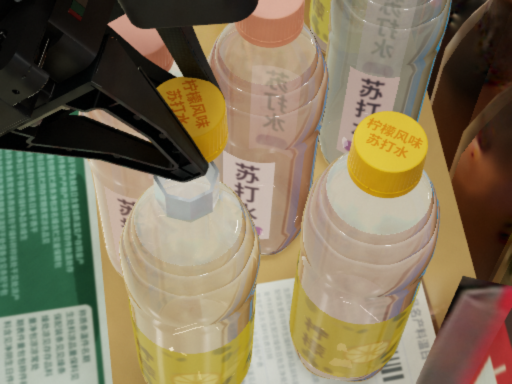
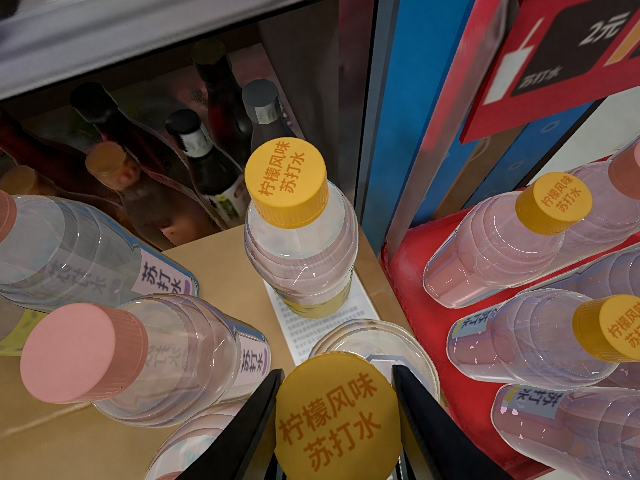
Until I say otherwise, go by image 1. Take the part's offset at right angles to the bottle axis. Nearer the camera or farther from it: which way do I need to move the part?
Nearer the camera.
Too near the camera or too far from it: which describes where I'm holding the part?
Too far from it.
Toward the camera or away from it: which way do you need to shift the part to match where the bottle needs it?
Toward
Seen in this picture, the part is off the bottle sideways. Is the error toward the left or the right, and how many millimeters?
Toward the right, 1.7 mm
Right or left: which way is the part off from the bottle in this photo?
It's off to the right.
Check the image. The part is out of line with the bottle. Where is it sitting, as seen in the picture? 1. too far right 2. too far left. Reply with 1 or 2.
1
